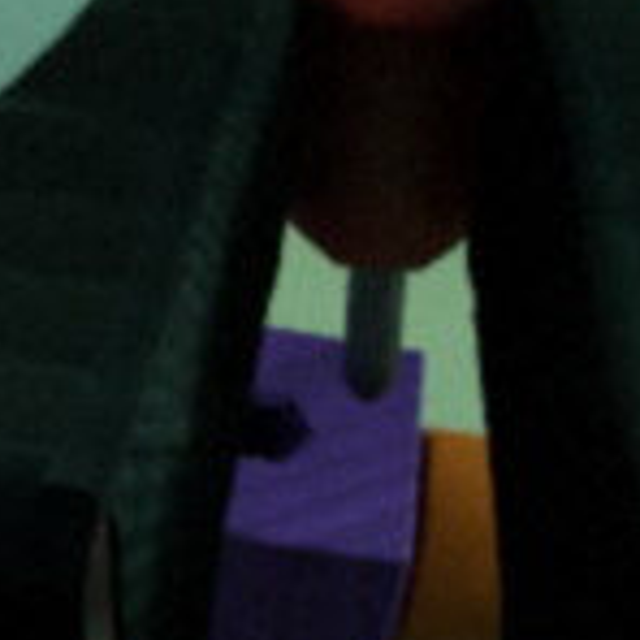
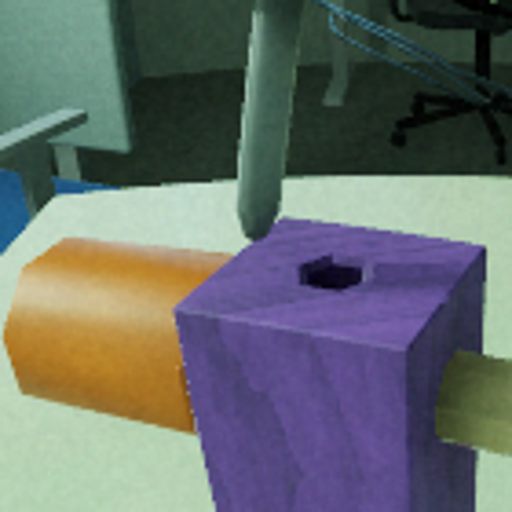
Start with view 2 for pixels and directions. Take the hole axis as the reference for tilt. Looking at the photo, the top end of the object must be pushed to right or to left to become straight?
left

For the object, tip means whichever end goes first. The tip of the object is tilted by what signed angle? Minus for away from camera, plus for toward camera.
+5°

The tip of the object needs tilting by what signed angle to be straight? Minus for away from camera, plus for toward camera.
-5°

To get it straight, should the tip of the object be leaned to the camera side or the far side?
Lean it 5° to the far side.

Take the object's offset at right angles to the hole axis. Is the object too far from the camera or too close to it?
Too far from the camera, by 2.1 mm.

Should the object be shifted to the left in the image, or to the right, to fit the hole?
It should be shifted to the right.
